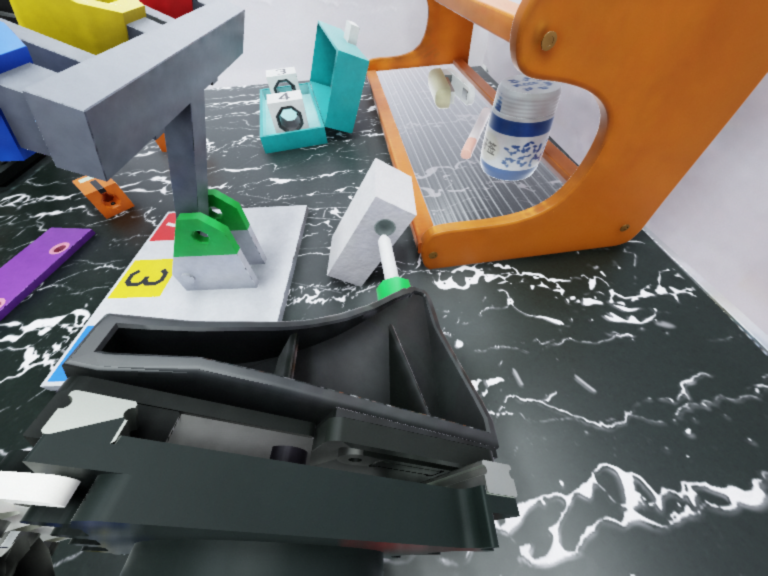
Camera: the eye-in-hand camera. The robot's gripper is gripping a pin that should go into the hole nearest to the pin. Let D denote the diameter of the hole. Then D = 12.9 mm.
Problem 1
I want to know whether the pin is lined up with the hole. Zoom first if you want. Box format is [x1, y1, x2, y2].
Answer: [340, 190, 440, 290]
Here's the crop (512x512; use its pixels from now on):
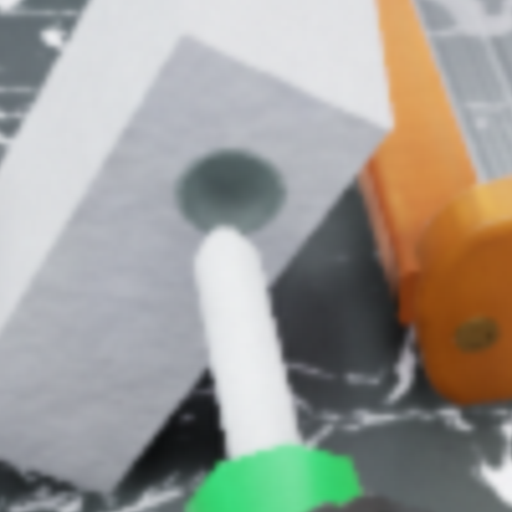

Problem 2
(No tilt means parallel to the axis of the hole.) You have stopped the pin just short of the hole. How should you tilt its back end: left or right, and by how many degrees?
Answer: Left, 7°

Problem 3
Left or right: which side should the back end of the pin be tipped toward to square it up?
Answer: Left

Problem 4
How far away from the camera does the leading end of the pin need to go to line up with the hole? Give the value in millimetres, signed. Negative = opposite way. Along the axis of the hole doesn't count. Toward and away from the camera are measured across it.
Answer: 4

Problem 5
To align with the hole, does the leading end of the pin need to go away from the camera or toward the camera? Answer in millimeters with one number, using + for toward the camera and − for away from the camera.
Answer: -4
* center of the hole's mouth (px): (230, 193)
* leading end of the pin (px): (222, 241)
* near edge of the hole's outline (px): (229, 154)
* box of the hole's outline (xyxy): [181, 154, 279, 231]
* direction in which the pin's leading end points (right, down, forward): [-0.13, -0.76, 0.63]
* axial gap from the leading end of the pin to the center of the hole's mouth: 14 mm
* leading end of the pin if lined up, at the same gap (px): (232, 265)
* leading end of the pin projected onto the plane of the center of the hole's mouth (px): (220, 169)
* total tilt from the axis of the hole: 7 degrees
